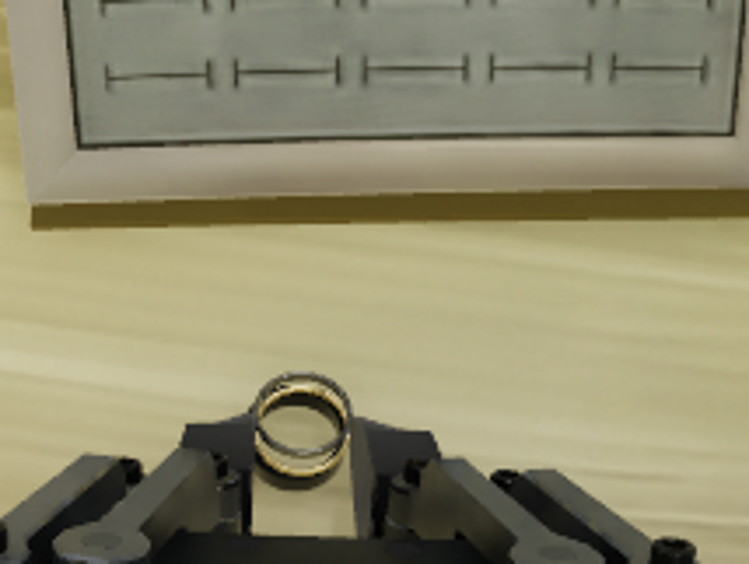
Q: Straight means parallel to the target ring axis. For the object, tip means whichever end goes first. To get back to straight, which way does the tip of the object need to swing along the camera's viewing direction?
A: Away from the camera

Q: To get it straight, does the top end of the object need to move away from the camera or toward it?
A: Toward

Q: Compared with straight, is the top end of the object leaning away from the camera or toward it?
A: Away
